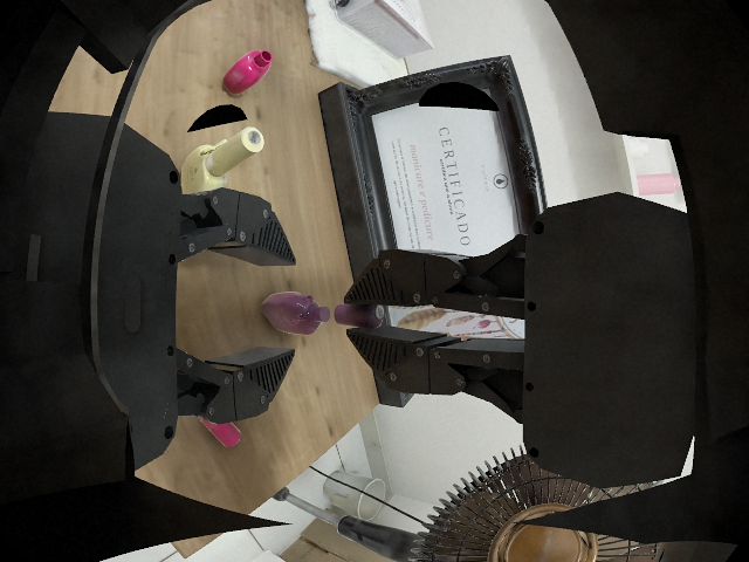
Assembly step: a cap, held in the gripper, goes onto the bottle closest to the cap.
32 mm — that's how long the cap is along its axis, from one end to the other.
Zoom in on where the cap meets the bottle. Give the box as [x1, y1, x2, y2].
[290, 250, 410, 370]
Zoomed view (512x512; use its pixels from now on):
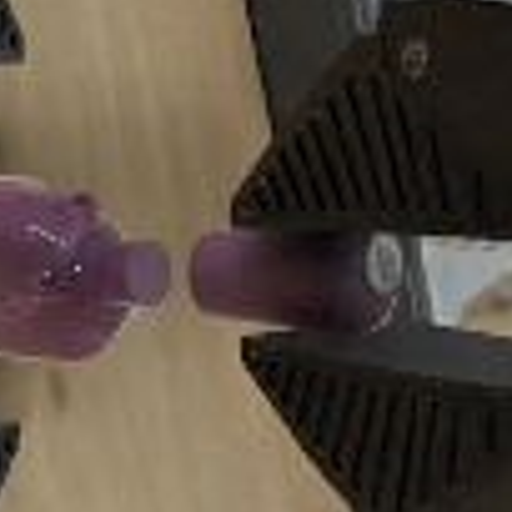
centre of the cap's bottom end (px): [218, 273]
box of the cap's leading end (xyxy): [184, 226, 249, 319]
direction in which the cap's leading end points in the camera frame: [-0.79, 0.05, 0.62]
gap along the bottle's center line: 15 mm
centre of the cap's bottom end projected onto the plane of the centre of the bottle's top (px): [150, 272]
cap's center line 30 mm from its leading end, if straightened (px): [370, 273]
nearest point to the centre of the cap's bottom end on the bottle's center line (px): [217, 273]
